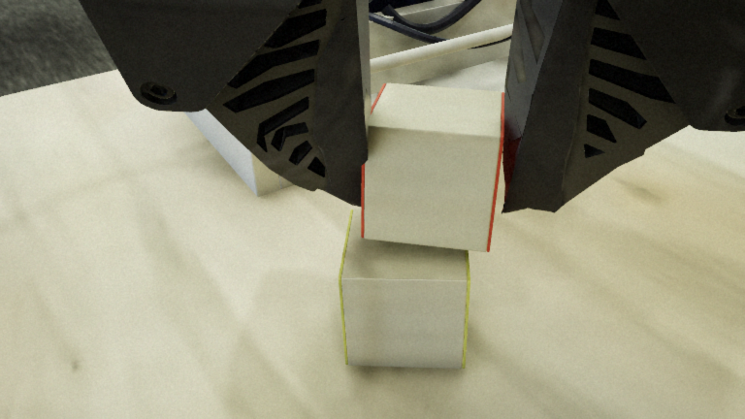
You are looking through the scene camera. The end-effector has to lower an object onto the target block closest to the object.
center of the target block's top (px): (405, 241)
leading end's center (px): (430, 215)
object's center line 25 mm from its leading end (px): (437, 122)
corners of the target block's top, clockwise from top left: (350, 207), (465, 209), (471, 280), (337, 278)
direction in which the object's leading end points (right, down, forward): [-0.02, 0.87, 0.50]
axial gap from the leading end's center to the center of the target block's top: 2.6 mm
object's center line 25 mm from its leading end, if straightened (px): (432, 125)
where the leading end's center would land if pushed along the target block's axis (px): (430, 224)

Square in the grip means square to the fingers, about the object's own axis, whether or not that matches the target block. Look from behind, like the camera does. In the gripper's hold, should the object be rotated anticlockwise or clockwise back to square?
It should be rotated anticlockwise by 6 degrees.

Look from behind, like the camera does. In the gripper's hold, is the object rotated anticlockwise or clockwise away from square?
It's rotated clockwise by 6 degrees.

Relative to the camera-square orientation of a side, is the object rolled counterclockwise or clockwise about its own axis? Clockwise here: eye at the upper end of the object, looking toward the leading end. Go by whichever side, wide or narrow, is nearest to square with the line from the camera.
clockwise

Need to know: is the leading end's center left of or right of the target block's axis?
right

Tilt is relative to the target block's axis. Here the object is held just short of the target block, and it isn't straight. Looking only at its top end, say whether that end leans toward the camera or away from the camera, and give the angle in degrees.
Away from the camera, 4°

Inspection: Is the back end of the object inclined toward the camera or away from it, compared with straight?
The back end is inclined 4° away from the camera.

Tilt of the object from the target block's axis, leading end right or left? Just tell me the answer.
left

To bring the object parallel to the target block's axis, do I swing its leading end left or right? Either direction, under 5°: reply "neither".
neither

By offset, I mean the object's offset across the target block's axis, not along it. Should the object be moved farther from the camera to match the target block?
No

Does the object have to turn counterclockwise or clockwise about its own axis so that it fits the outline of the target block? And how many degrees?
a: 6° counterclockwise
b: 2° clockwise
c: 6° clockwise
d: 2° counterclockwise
a
